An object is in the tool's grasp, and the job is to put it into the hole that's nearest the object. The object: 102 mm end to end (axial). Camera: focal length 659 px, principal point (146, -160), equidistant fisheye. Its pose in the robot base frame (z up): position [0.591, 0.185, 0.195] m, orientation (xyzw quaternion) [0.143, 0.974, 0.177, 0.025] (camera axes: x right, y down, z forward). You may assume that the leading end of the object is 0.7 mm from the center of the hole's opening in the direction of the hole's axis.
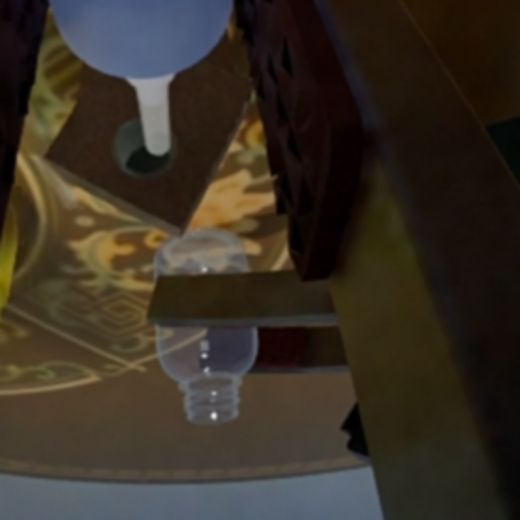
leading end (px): (158, 143)
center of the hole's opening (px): (144, 147)
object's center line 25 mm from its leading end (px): (153, 97)
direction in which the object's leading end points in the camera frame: [0.05, 0.68, 0.73]
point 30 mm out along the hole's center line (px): (134, 106)
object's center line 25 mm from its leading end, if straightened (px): (153, 110)
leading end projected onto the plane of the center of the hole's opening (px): (158, 144)
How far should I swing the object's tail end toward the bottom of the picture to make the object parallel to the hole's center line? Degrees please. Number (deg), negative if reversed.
4.8
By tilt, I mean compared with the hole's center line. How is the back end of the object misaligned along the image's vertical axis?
Tilted up
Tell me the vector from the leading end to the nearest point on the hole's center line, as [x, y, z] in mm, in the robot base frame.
[2.6, -0.4, 0.4]
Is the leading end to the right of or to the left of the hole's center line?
right
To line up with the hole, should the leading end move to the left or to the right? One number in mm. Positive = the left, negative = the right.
2.6
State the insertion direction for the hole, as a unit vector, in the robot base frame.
[0.20, 0.83, -0.51]
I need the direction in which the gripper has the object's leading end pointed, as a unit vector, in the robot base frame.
[0.21, 0.87, -0.44]
